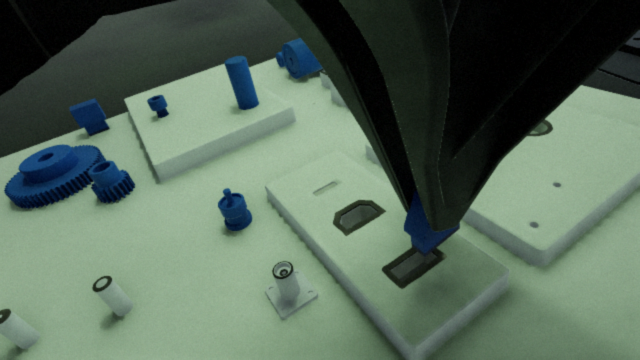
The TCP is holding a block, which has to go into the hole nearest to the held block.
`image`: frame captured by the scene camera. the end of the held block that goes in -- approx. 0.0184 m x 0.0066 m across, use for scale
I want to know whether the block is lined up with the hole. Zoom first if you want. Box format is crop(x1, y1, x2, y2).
crop(360, 160, 520, 320)
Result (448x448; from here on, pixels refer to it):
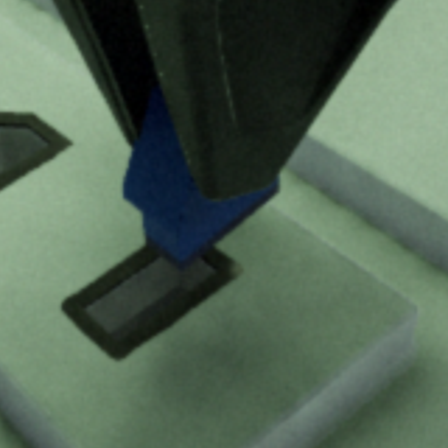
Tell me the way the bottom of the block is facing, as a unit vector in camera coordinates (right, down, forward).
[0.24, 0.72, 0.65]
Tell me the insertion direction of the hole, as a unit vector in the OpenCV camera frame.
[0.16, 0.78, 0.61]
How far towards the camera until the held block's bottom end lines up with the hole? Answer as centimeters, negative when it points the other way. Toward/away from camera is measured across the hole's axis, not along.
0.3
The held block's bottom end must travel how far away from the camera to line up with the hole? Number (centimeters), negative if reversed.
-0.3
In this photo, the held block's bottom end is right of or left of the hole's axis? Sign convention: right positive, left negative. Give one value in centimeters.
0.8
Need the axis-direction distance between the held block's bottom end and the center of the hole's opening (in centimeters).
1.3 cm
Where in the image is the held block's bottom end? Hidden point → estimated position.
(212, 217)
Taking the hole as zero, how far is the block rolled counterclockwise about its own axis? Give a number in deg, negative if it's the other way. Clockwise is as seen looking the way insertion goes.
1
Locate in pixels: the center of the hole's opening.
(150, 288)
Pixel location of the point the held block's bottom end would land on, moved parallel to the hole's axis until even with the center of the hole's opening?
(208, 277)
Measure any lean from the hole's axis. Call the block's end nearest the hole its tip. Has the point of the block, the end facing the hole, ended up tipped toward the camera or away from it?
Away from it
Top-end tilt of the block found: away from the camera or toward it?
The top end is tilted 5° toward the camera.
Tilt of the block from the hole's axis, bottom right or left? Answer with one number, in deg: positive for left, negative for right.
-4
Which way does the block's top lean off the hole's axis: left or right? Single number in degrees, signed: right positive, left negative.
-4
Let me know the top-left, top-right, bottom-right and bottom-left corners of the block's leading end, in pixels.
(144, 242), (240, 166), (279, 192), (181, 272)
